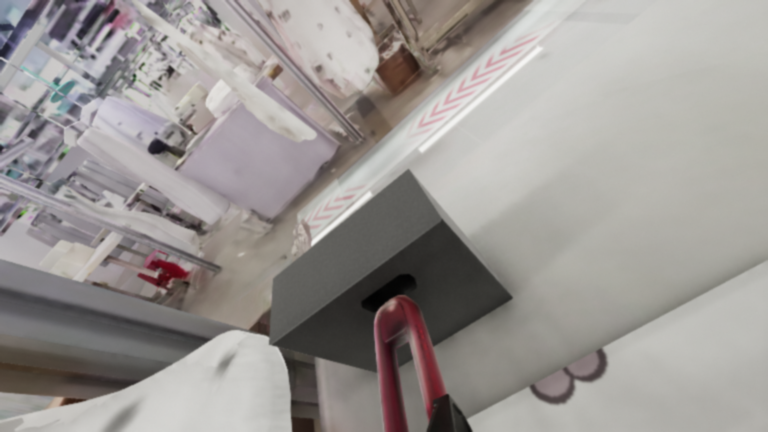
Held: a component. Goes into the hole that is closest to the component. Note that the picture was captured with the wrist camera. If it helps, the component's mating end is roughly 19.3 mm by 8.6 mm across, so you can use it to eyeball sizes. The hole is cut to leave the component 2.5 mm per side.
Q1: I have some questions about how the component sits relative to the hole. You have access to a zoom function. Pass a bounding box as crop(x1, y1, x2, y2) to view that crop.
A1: crop(230, 182, 480, 432)
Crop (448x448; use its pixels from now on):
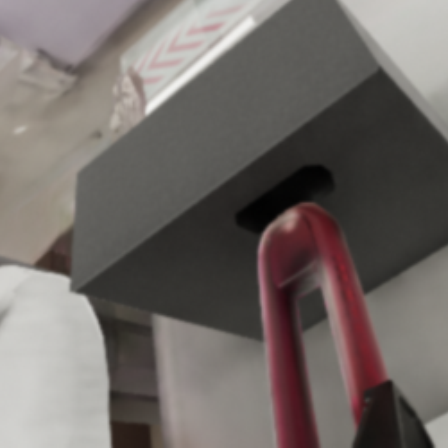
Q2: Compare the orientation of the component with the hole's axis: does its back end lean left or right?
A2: Left
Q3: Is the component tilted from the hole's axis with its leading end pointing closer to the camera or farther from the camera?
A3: Farther
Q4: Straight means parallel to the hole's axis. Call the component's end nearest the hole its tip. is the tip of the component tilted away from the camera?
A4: yes
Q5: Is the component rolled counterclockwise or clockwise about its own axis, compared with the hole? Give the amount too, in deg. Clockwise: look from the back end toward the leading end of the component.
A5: Counterclockwise, 1°
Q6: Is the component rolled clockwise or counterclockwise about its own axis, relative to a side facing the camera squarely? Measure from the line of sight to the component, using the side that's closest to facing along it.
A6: Counterclockwise
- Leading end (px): (293, 214)
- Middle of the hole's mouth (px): (287, 201)
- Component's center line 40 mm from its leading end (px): (334, 432)
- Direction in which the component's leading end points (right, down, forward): [-0.13, -0.57, 0.81]
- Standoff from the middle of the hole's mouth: 3.8 mm
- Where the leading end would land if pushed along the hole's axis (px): (288, 199)
